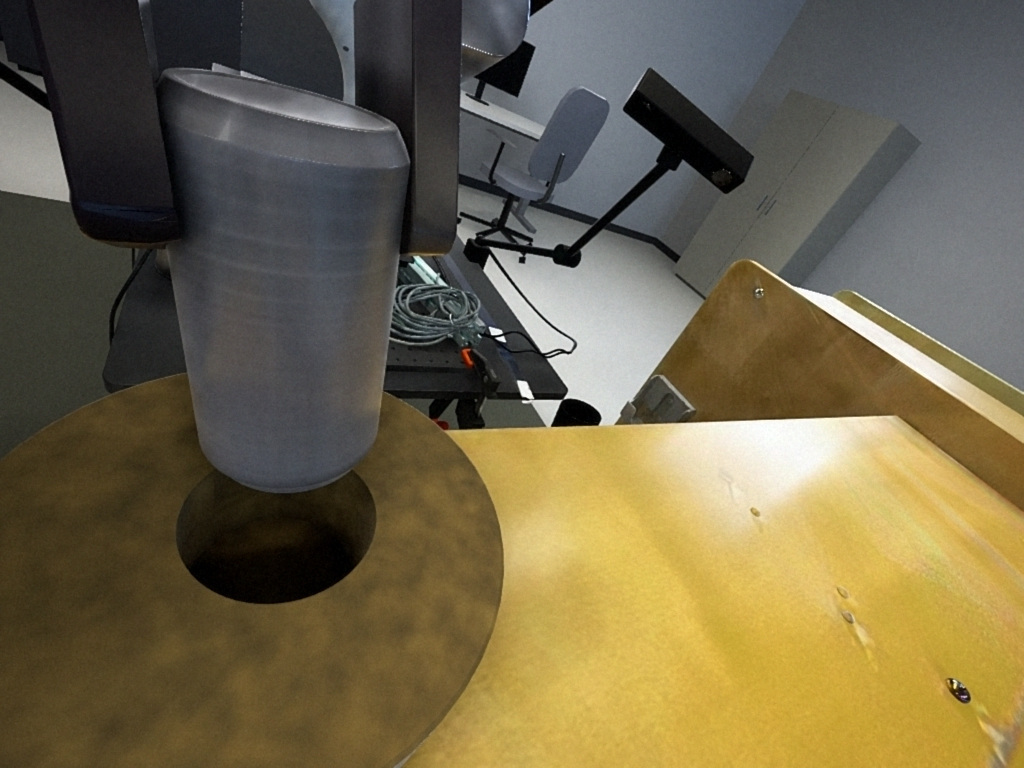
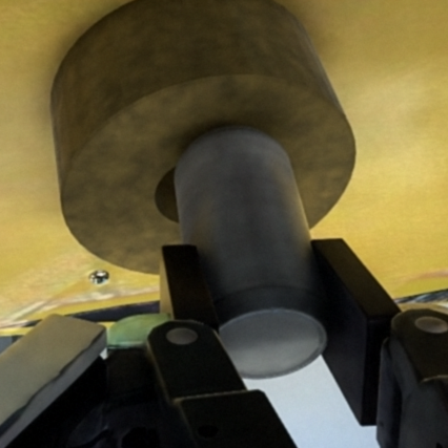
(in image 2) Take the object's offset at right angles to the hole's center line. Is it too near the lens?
Yes
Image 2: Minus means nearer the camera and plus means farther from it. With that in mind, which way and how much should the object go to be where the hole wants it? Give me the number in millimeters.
+11.5 mm
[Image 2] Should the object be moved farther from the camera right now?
Yes
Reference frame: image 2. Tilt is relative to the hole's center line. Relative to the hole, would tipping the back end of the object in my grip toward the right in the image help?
Yes
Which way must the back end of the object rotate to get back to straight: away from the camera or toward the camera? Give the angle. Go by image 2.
Away from the camera, 7°
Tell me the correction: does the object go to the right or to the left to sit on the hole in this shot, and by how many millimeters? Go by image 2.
To the left, 6.7 millimeters
